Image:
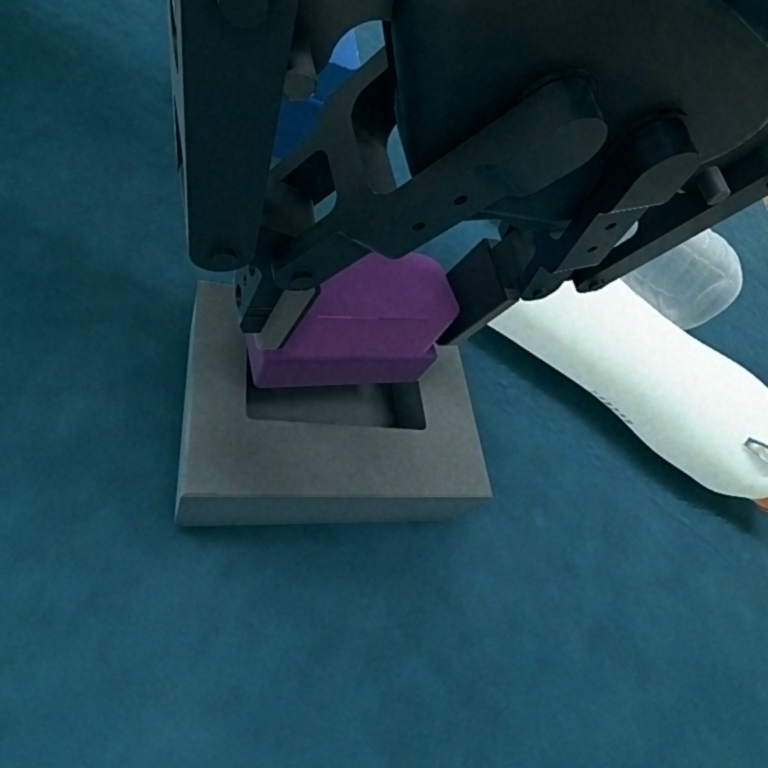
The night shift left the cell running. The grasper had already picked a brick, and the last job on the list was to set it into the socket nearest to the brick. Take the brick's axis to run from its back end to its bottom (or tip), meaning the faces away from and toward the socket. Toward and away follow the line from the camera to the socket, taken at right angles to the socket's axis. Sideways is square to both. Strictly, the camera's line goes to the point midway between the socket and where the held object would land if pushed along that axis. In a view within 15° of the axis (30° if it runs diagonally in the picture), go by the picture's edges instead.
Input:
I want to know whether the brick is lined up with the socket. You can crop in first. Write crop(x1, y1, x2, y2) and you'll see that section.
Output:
crop(100, 160, 420, 480)
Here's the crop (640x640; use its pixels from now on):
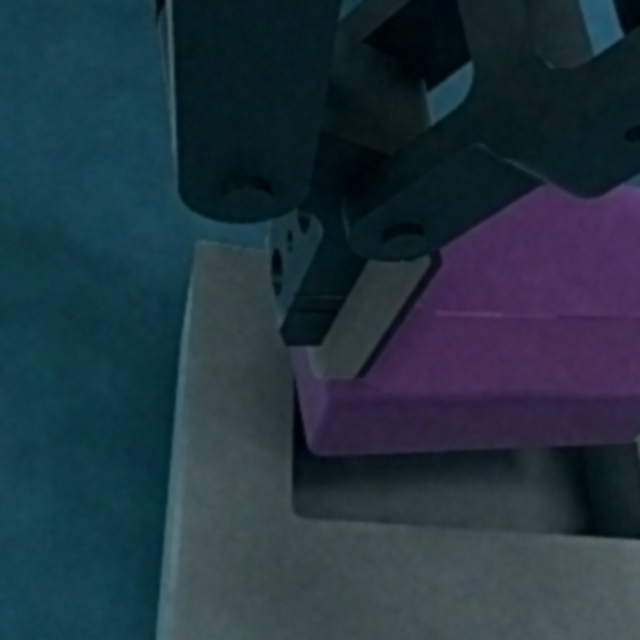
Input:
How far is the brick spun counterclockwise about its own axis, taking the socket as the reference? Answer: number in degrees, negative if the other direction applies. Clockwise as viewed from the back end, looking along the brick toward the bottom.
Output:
9.3
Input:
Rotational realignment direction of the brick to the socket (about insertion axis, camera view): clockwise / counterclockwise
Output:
clockwise
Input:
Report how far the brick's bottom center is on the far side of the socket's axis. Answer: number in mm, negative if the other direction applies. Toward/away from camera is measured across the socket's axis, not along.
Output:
9.9
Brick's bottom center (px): (468, 375)
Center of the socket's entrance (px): (479, 444)
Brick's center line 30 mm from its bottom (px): (528, 276)
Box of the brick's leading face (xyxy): [280, 300, 638, 457]
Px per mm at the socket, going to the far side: 4.3
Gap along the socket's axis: 3.4 mm
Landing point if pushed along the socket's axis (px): (462, 385)
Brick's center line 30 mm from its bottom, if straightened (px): (525, 277)
